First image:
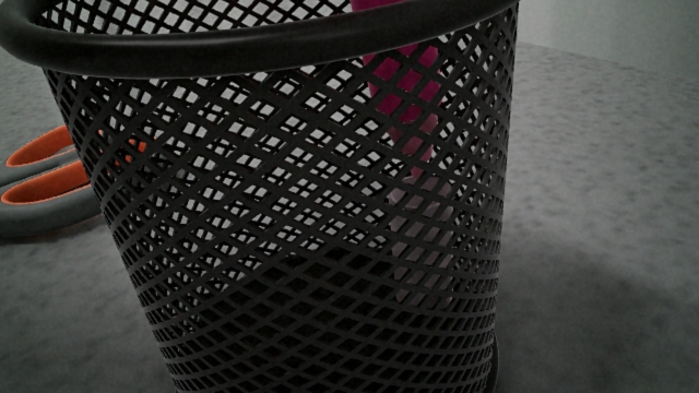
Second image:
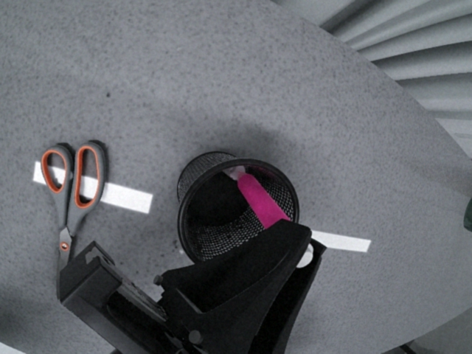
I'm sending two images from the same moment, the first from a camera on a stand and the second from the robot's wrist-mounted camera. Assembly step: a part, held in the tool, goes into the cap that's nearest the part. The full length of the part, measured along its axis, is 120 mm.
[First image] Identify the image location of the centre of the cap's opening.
(420, 190)
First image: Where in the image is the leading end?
(420, 177)
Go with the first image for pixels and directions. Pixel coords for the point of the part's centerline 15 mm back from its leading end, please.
(412, 129)
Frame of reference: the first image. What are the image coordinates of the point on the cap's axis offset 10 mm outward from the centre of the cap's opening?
(419, 156)
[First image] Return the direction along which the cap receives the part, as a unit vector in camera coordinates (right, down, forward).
[0.10, 0.84, 0.53]
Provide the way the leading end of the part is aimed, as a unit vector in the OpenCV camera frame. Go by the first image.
[0.21, 0.72, 0.66]
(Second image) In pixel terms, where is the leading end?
(238, 172)
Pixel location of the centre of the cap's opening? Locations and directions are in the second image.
(237, 171)
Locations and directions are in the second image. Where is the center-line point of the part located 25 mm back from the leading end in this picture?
(247, 183)
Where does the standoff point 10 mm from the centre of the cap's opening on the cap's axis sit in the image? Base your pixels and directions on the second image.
(240, 173)
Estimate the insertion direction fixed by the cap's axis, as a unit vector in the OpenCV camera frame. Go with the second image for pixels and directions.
[-0.27, -0.19, 0.94]
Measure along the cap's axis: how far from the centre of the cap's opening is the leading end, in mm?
4.0 mm
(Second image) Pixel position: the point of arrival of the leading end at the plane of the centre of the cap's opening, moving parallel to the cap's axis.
(237, 171)
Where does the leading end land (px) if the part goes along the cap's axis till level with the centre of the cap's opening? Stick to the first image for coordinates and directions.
(420, 190)
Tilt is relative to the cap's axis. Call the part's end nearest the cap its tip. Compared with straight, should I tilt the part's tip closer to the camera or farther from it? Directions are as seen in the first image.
Closer to the camera.
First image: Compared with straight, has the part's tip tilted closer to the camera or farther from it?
Farther from the camera.
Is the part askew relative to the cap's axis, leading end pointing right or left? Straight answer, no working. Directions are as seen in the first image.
right
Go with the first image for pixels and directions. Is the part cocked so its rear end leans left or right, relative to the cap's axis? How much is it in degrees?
6° left
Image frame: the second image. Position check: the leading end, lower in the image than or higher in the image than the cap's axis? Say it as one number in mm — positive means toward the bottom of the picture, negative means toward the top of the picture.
-0.2
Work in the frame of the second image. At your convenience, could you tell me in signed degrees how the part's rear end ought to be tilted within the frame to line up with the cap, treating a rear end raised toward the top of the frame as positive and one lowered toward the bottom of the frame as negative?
+12°
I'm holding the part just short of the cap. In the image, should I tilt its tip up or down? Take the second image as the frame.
Down
